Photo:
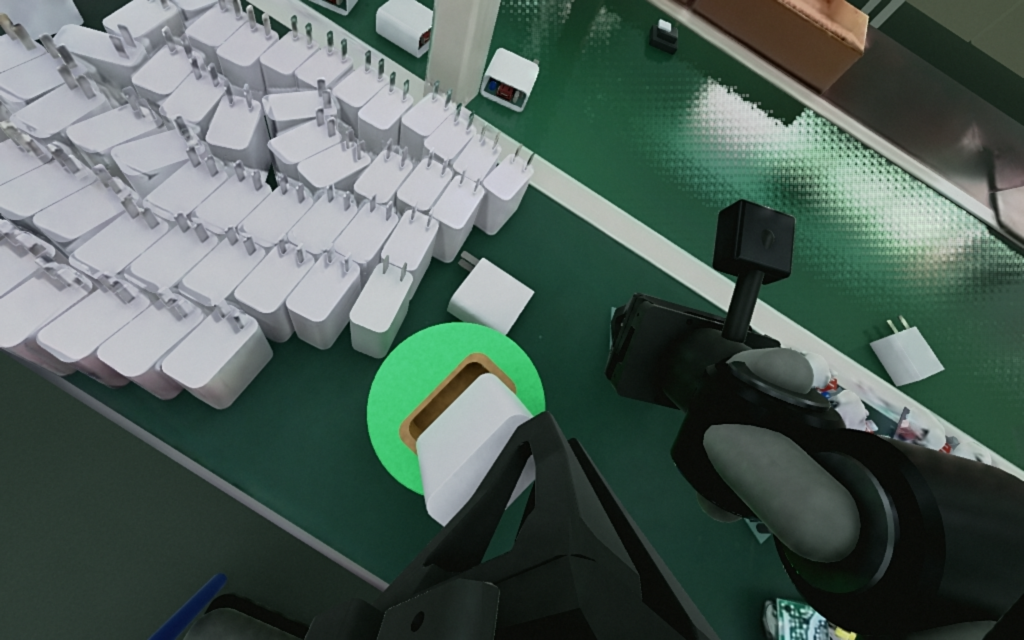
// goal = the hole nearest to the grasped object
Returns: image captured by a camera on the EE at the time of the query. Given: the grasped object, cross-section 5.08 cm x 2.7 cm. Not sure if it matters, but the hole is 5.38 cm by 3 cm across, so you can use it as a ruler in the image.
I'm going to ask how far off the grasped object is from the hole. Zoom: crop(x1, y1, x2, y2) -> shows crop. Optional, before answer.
crop(340, 300, 540, 500)
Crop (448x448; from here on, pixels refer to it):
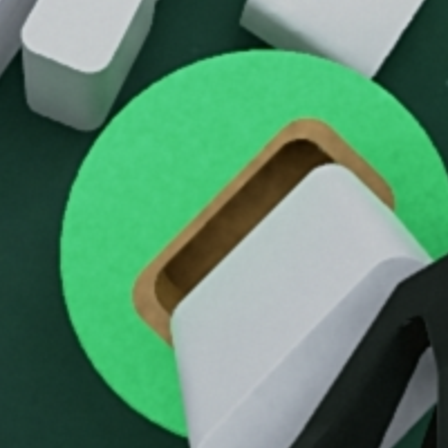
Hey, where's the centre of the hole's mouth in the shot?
(266, 248)
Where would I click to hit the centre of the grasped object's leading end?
(288, 276)
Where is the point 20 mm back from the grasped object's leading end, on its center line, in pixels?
(307, 317)
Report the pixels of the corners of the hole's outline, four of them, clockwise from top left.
(300, 126), (386, 211), (231, 373), (141, 288)
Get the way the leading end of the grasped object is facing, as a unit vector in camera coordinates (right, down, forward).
[-0.27, -0.18, 0.94]
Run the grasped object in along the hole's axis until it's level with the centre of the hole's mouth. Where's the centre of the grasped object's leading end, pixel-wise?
(280, 252)
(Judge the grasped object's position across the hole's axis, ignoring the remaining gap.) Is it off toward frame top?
No
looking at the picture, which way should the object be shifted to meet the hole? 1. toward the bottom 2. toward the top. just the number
2
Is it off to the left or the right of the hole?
right
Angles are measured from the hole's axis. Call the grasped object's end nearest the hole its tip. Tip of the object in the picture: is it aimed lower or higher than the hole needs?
higher
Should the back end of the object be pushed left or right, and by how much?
Left, 7°
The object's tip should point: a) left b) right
b
